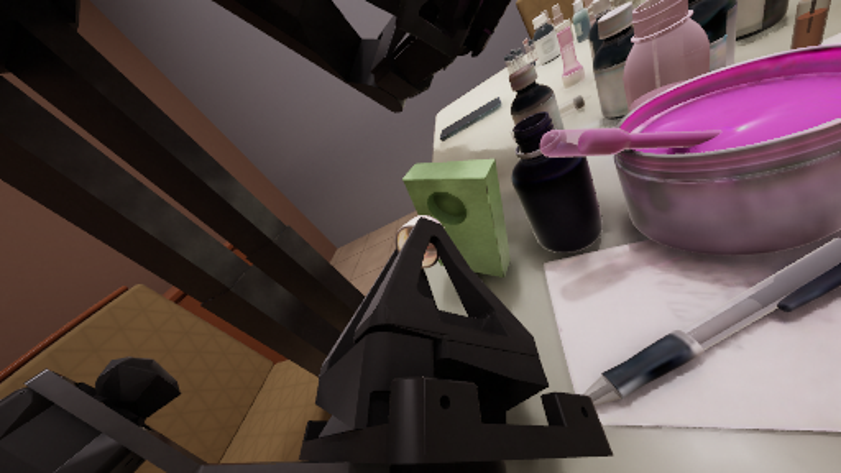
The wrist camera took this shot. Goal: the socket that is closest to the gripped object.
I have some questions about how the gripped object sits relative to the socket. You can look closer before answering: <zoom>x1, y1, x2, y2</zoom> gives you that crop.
<zoom>360, 110, 530, 280</zoom>
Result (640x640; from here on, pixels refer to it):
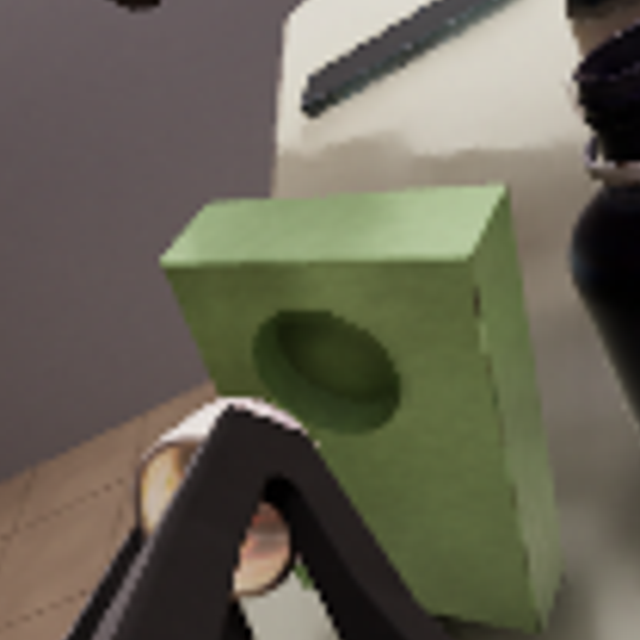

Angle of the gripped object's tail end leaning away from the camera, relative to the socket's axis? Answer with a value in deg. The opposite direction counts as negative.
-16

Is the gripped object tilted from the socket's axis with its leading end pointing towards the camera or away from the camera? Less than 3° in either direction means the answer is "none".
away

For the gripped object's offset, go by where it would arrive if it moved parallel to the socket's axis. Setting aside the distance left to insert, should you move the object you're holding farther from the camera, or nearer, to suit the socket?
Farther

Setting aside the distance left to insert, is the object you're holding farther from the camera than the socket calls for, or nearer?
Nearer

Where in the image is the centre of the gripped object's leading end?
[254, 472]

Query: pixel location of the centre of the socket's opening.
[324, 374]

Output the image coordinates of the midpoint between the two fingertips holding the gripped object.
[216, 477]

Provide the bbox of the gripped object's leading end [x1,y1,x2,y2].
[182, 396, 331, 542]

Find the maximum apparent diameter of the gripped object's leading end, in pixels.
166

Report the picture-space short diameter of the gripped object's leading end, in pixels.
127

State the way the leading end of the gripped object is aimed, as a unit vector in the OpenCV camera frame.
[0.44, -0.49, 0.75]

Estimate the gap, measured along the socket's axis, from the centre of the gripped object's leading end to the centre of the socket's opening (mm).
33.0

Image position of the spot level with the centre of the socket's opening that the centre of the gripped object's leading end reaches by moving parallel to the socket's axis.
[331, 348]
